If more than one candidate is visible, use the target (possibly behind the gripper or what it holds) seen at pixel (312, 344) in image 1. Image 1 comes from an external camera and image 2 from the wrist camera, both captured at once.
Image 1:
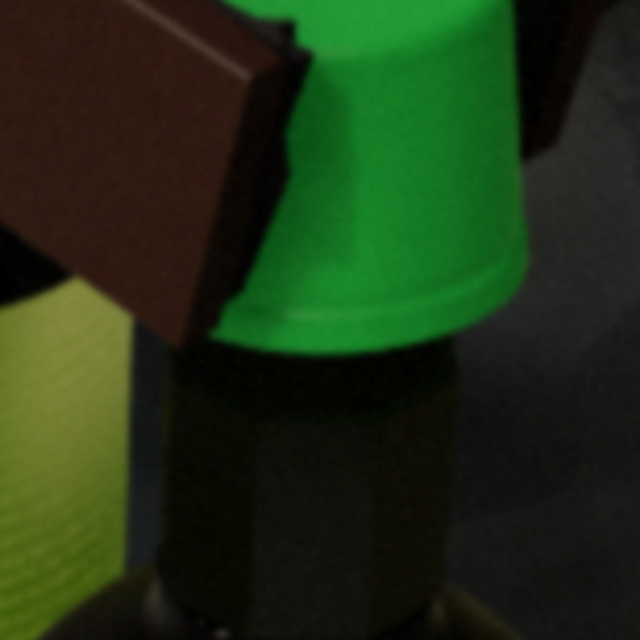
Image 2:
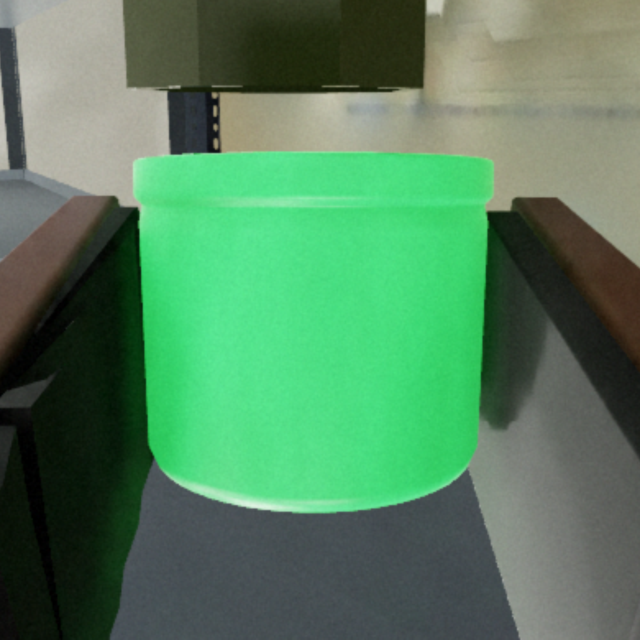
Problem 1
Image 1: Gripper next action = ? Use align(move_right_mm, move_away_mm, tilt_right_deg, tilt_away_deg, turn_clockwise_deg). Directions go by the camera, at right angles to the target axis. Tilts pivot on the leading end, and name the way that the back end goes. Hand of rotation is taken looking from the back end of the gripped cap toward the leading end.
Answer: align(-1.7, -2.3, 6, -5, 0)
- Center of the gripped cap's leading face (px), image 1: (338, 268)
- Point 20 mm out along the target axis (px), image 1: (326, 129)
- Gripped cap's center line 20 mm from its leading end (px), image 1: (328, 39)
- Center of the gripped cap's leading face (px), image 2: (313, 161)
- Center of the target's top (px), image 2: (279, 91)
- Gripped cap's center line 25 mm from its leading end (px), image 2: (312, 444)
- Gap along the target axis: 6.0 mm
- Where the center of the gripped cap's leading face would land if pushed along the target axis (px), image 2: (313, 91)
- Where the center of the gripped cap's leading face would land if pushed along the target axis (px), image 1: (334, 330)
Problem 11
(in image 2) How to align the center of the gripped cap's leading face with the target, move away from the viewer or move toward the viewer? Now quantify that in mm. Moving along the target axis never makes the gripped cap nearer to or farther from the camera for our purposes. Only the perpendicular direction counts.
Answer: Away, 0.3 mm
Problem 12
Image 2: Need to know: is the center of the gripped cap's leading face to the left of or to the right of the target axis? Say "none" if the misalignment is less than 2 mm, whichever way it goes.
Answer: Right
